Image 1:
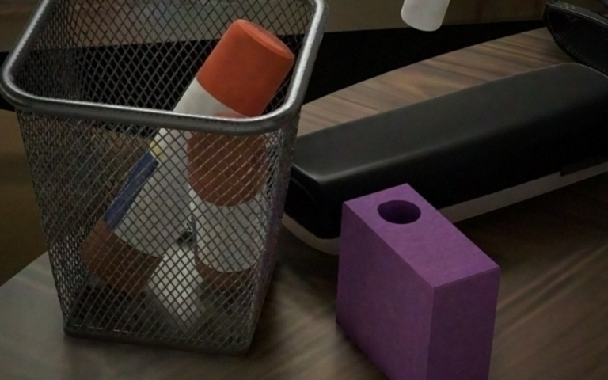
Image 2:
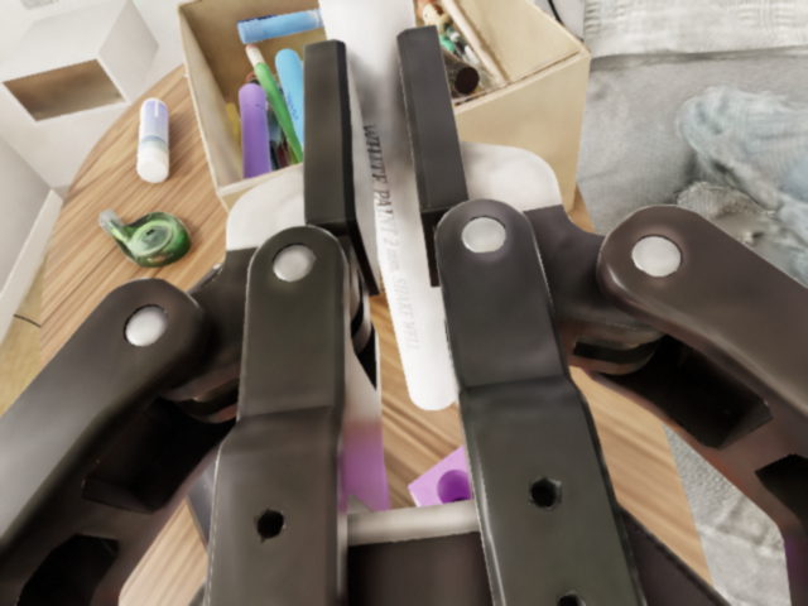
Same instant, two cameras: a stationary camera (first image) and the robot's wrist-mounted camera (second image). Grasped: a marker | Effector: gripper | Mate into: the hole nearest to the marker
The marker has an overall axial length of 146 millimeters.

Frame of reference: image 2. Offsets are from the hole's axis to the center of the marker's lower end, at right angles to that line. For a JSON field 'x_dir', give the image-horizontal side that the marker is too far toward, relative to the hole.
right
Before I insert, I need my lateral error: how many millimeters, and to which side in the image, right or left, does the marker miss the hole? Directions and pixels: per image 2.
1.0 mm, right
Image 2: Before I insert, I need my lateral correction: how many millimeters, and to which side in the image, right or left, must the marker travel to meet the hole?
1.0 mm, left
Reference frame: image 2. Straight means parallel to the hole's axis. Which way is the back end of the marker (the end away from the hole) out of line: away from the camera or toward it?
Away from the camera
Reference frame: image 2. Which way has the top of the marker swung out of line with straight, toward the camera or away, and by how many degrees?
Away from the camera, 12°
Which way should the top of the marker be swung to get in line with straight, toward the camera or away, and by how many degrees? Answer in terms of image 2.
Toward the camera, 12°
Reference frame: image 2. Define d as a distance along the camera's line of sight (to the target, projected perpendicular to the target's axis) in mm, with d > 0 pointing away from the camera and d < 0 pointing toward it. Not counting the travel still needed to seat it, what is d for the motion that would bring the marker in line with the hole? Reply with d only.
-1.8
